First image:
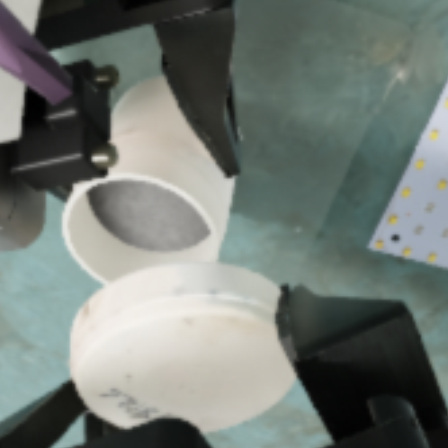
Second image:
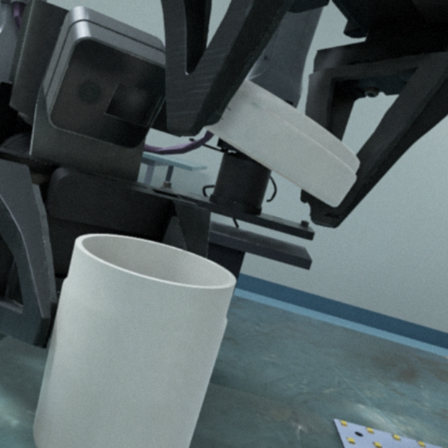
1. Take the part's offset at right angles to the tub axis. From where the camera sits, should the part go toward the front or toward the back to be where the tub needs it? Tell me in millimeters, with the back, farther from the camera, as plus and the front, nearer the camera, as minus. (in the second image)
-5 mm
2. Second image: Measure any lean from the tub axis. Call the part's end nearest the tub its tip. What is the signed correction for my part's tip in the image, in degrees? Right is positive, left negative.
15.6°
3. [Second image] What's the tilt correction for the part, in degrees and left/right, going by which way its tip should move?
15.6° right
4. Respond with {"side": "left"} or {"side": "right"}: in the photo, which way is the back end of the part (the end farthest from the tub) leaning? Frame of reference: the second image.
{"side": "right"}
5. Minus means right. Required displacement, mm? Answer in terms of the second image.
21 mm
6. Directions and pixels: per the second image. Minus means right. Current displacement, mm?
-21 mm
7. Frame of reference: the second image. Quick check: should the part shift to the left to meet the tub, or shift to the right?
It should shift to the left.
